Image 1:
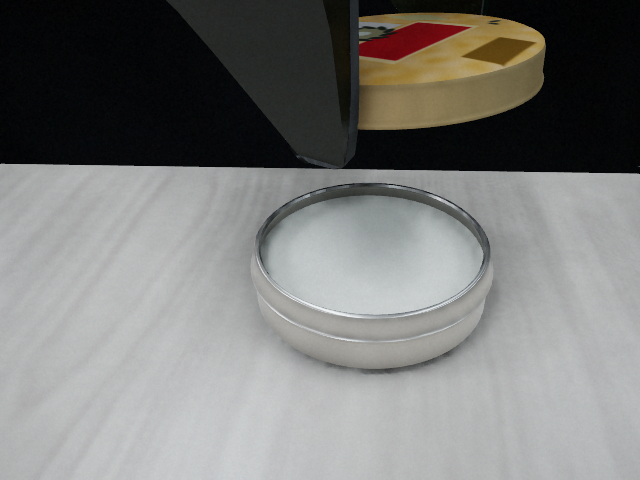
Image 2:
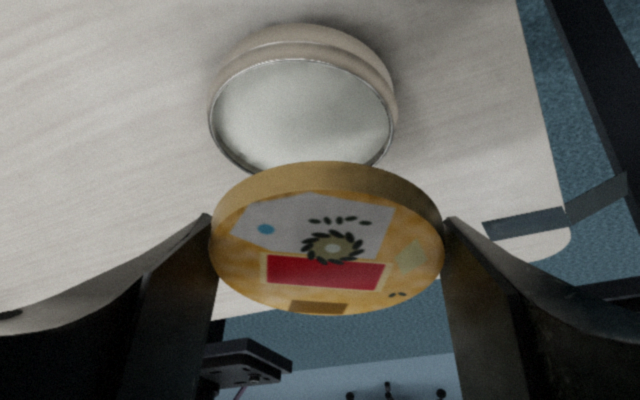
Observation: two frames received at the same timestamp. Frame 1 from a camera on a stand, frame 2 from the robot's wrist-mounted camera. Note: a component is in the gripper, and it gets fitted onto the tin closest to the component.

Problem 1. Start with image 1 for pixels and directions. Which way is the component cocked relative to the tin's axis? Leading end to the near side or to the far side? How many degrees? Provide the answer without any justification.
Near side, 2°
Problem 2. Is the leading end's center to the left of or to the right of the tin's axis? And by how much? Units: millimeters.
Right, 5 mm
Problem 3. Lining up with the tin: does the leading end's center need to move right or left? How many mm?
Left, 5 mm
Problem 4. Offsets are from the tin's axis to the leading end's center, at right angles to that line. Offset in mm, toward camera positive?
-9 mm
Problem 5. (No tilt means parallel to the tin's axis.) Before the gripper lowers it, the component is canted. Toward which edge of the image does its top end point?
Left
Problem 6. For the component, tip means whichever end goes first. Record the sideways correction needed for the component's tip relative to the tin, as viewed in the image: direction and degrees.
Left, 3°
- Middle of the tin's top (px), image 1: [370, 238]
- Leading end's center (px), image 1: [395, 79]
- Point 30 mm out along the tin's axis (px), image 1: [372, 141]
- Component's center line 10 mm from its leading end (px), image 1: [395, 38]
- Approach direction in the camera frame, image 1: [0.03, 0.82, 0.57]
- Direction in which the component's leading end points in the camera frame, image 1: [0.08, 0.85, 0.53]
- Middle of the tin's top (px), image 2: [301, 133]
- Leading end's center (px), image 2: [326, 238]
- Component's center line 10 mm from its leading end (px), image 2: [326, 267]
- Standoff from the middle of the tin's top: 43 mm
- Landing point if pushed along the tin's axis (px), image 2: [330, 135]
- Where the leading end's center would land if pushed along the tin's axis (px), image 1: [389, 221]
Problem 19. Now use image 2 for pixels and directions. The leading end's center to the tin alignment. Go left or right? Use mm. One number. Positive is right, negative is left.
-11
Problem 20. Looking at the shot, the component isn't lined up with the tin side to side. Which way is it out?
Right
